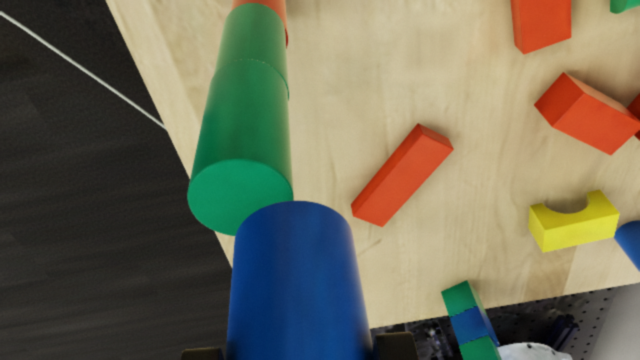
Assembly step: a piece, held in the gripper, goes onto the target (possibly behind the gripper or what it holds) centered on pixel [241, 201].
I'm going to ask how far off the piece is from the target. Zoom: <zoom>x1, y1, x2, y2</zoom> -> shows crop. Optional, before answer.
<zoom>90, 40, 410, 360</zoom>
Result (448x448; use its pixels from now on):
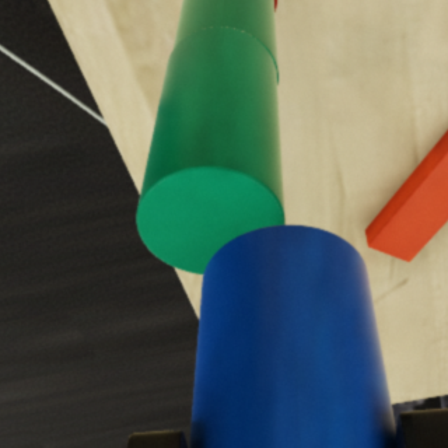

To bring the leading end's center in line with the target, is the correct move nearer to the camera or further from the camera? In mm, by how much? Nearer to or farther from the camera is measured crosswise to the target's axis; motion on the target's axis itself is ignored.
2.8 mm further

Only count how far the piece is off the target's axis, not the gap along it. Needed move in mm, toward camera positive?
-2.8 mm

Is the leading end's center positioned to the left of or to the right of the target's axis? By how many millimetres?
13.9 mm right

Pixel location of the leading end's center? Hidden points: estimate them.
(286,282)

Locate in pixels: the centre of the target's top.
(211,226)

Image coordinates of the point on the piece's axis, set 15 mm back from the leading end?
(289,353)

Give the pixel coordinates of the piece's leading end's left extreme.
(202,283)

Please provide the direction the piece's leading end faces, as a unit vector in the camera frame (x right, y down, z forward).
[-0.08, -0.65, 0.75]

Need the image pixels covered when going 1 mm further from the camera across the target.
3.7

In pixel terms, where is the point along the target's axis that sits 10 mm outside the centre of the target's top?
(209,262)

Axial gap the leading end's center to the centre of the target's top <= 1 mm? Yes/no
no

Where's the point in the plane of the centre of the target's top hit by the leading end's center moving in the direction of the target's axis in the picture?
(282,215)

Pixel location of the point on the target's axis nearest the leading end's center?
(207,294)

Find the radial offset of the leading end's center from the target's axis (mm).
14.2
